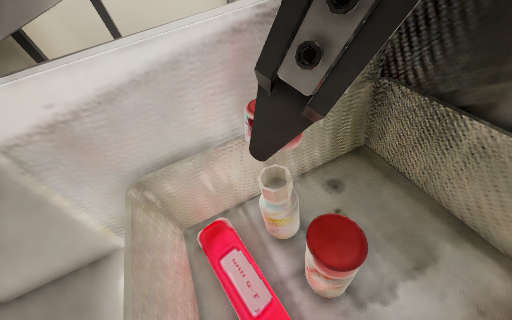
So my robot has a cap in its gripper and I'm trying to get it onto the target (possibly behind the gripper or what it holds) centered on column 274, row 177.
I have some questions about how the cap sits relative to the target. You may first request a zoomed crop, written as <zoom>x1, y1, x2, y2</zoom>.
<zoom>200, 80, 330, 210</zoom>
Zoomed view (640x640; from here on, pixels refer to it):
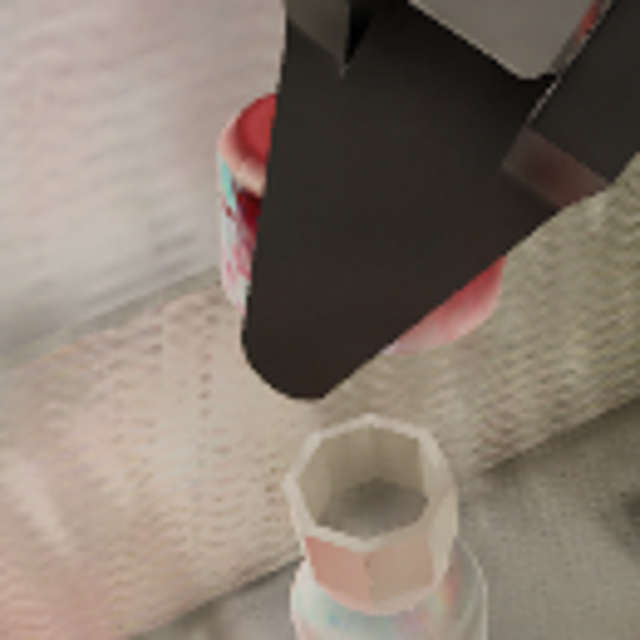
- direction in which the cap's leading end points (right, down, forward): [-0.02, 0.80, 0.60]
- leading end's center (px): (359, 280)
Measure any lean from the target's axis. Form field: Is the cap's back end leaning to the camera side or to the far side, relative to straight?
The back end leans 11° to the far side.
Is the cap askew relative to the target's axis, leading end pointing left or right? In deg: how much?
left, 11°
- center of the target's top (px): (367, 479)
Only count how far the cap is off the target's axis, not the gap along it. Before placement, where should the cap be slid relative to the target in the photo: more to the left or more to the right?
It should be slid more to the left.
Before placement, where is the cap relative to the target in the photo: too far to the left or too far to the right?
It's too far to the right.
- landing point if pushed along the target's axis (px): (388, 482)
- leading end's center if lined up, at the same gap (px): (333, 277)
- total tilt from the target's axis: 16°
